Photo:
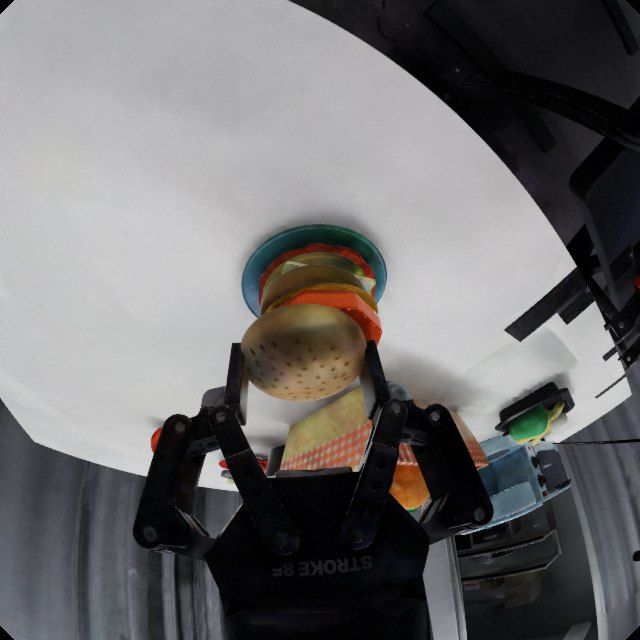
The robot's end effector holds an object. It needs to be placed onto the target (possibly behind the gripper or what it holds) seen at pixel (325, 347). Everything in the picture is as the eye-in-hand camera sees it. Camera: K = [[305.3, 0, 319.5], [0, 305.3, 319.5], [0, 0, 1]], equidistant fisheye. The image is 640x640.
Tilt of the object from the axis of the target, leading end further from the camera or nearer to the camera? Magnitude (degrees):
Further, 4°
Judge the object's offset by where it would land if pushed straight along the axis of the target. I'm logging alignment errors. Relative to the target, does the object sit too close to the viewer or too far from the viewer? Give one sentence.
It sits too close to the viewer.
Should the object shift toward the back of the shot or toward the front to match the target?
Toward the back
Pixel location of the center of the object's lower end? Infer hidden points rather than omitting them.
[302, 349]
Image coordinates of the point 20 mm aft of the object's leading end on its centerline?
[304, 379]
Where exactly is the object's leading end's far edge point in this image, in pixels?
[307, 384]
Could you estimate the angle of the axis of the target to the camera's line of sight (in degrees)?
53°
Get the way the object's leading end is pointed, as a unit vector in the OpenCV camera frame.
[-0.09, -0.69, 0.72]
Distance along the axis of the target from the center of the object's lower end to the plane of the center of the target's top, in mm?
3 mm
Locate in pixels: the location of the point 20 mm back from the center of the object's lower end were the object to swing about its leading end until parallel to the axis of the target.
[304, 381]
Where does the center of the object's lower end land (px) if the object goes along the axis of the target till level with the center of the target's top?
[302, 345]
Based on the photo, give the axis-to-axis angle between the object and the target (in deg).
4°
